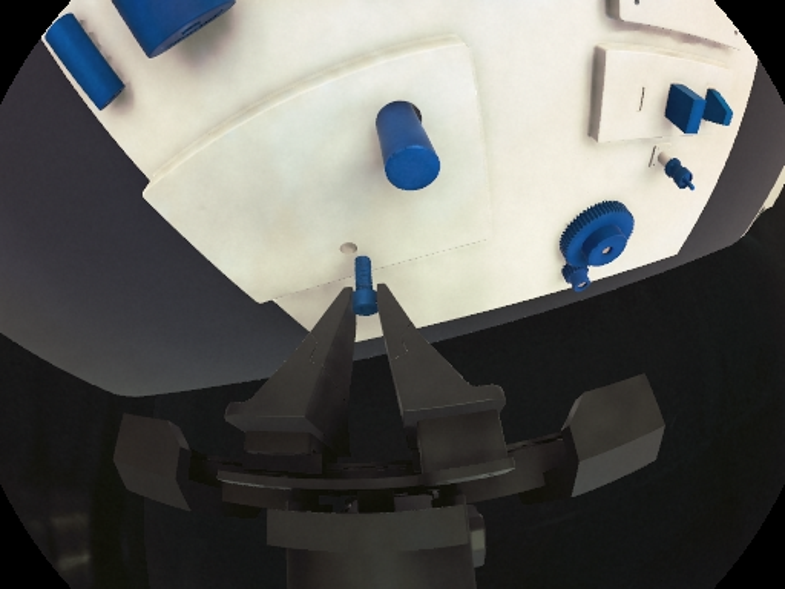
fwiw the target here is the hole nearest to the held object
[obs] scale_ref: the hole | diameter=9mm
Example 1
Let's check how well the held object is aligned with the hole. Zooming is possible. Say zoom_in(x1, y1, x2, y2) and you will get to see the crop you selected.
zoom_in(300, 200, 460, 360)
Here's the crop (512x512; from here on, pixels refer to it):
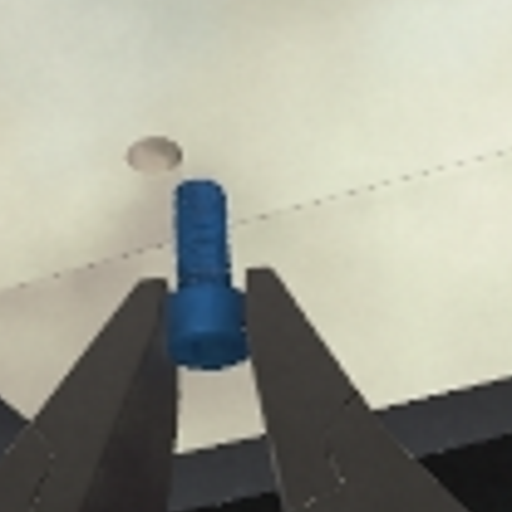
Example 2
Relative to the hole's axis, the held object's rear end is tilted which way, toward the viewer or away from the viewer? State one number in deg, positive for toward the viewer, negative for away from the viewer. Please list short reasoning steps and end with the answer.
If it were straight, the held object would be seen about 50° from end-on
It's seen about 53° from end-on
Its rear end leans 53 - 50 = 3° away from the viewer, so its leading end points toward the viewer
=> -3
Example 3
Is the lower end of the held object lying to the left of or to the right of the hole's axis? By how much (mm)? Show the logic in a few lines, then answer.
Leading end at (200, 193), hole at (154, 157)
Gap along the axis ≈ 10.3 mm
Pushed straight in, it lands at (196, 144)
Its miss has a component of 43.4 px to the right
Scale that way ≈ 6.17 px/mm
Offset = 43.4 / 6.17 = 7.0 mm
=> right, 7.0 mm
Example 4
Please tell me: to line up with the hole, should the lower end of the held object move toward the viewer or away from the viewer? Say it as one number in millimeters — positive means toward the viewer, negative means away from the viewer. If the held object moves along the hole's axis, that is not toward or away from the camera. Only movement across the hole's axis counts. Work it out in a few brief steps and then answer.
Leading end at (200, 193), hole at (154, 157)
Gap along the axis ≈ 10.3 mm
Pushed straight in, it lands at (196, 144)
Its miss has a component of 10.2 px toward the viewer
Scale that way ≈ 4.17 px/mm
Offset = 10.2 / 4.17 = 2.4 mm
=> -2.4
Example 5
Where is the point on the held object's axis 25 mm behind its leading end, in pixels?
(210, 333)
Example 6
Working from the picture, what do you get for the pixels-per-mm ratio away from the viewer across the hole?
4.1
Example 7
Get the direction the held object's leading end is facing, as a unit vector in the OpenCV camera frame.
[-0.11, -0.86, 0.50]
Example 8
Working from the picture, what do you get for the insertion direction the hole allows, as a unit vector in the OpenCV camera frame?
[-0.11, -0.83, 0.55]
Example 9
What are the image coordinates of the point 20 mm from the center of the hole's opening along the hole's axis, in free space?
(157, 254)
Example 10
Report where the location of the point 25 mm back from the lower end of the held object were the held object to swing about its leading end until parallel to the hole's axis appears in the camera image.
(210, 328)
